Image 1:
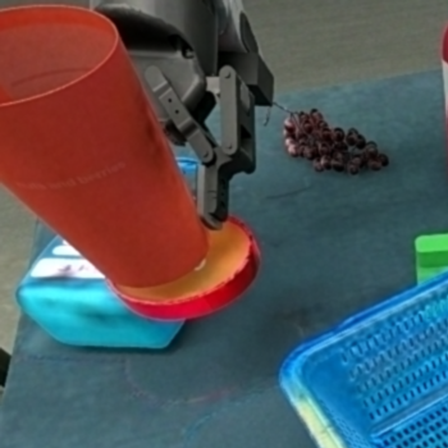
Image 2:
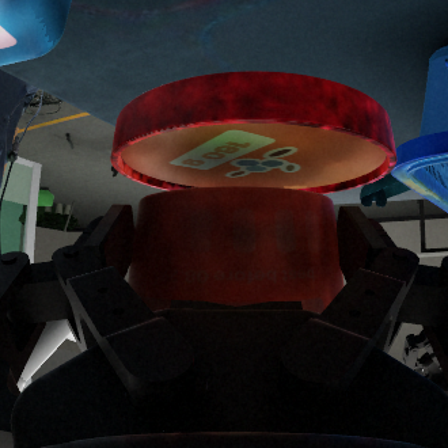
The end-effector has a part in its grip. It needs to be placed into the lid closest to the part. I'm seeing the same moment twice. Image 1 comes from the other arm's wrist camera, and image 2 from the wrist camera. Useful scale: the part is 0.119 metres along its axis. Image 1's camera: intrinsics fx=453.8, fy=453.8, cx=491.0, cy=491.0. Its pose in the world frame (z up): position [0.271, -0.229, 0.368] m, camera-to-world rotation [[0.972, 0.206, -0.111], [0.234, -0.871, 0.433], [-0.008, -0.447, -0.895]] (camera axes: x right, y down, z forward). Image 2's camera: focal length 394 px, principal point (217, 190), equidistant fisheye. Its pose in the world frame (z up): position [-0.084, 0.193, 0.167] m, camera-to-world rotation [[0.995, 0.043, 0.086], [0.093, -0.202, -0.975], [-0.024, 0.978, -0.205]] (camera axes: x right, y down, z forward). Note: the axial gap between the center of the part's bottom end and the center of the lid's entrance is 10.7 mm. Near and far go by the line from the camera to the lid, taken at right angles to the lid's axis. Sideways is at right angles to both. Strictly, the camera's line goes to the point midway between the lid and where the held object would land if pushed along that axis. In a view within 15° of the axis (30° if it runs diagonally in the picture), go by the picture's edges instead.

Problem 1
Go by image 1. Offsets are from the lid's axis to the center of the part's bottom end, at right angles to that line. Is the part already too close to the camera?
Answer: Yes

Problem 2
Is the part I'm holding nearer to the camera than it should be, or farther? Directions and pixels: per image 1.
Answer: It's nearer than it should be.

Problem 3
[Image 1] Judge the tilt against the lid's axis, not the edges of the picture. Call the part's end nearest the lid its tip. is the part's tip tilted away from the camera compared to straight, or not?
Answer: yes

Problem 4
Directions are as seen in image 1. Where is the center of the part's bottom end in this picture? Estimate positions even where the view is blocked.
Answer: (156, 250)

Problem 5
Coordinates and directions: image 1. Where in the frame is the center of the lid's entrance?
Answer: (179, 254)

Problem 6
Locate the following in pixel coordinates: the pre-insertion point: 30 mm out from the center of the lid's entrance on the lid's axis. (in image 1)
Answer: (155, 217)

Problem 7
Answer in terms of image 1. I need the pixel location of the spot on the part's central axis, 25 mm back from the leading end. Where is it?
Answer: (133, 219)

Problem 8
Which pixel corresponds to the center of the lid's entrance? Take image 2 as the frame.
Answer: (253, 172)

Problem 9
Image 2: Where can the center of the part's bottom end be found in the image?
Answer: (235, 203)

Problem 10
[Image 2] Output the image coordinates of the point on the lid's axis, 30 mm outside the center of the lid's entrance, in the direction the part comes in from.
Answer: (253, 246)

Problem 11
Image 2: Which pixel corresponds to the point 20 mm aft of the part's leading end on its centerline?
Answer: (235, 249)

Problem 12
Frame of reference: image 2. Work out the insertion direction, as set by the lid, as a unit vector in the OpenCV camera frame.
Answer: [0.02, -0.98, 0.20]

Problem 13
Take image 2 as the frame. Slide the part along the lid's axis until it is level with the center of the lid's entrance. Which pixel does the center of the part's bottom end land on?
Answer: (236, 179)

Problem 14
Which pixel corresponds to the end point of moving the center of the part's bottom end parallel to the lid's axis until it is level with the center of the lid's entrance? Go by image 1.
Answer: (165, 262)
